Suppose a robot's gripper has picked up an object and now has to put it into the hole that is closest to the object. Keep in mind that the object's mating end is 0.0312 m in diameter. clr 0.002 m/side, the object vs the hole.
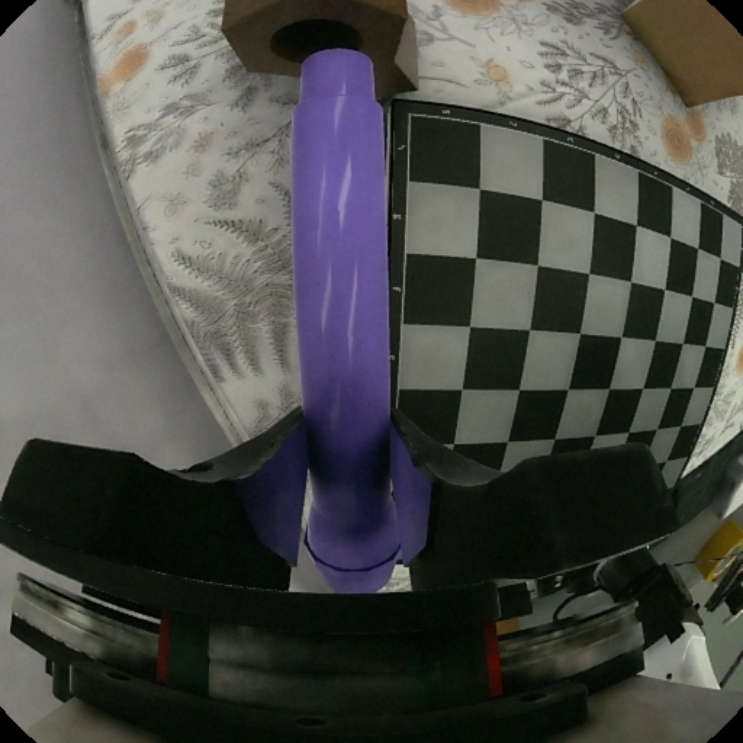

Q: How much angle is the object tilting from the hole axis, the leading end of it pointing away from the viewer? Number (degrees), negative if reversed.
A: 1
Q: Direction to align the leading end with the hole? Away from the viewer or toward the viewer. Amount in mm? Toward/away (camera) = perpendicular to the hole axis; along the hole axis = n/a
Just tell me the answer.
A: Away, 6.8 mm
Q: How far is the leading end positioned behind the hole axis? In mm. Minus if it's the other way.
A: -6.8
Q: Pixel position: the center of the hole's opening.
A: (316,43)
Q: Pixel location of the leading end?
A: (337,64)
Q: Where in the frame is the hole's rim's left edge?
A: (269,47)
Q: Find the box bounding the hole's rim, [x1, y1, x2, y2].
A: [269, 19, 362, 63]
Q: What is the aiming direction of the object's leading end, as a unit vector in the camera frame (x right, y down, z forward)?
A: [-0.02, -0.94, -0.35]
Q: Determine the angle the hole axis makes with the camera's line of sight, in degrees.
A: 56°
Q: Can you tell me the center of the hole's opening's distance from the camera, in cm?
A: 15.2 cm
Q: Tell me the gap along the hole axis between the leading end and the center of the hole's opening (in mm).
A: 14.6 mm
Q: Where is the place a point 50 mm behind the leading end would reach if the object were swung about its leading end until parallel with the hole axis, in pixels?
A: (338,190)
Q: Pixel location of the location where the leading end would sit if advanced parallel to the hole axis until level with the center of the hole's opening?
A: (337,34)
